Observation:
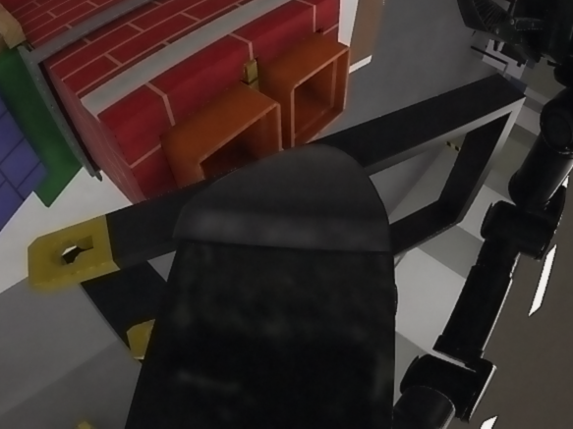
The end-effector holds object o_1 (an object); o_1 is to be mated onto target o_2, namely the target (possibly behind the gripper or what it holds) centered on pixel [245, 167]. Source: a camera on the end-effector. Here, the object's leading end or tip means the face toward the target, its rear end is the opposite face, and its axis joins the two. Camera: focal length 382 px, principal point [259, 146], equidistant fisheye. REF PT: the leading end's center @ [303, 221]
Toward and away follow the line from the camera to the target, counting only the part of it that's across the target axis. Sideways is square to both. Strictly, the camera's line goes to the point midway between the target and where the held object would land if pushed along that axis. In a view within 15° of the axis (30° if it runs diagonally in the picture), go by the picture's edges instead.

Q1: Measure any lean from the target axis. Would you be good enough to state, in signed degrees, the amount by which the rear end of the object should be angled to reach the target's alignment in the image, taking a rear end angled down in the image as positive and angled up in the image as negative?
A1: -21°
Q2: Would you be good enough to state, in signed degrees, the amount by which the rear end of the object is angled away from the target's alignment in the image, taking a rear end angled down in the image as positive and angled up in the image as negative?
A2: +21°
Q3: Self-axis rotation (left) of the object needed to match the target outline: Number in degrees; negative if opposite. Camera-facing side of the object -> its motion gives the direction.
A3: 0
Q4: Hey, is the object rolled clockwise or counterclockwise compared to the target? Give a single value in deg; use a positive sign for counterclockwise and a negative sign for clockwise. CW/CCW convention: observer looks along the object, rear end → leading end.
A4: 0
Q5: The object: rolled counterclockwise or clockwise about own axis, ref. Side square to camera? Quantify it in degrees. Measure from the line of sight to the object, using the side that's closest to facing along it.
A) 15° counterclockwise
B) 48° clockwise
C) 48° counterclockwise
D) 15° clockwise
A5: D
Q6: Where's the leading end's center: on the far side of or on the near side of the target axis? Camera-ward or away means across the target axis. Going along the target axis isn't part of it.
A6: near side
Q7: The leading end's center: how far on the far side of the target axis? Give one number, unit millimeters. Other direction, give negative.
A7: -4.2
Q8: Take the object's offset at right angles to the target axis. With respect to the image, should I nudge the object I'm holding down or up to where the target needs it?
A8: up
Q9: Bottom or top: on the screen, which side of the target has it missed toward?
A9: bottom
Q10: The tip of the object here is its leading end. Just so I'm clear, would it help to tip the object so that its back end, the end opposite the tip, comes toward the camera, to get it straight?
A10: No
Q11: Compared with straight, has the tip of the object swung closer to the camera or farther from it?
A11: farther
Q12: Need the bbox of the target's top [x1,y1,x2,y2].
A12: [192, 97, 283, 231]
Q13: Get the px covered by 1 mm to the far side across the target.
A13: 1.3
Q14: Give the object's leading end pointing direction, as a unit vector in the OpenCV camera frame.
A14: [-0.37, -0.65, 0.66]
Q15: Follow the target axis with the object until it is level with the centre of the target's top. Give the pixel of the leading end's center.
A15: [235, 171]
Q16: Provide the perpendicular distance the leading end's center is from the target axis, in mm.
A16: 5.4
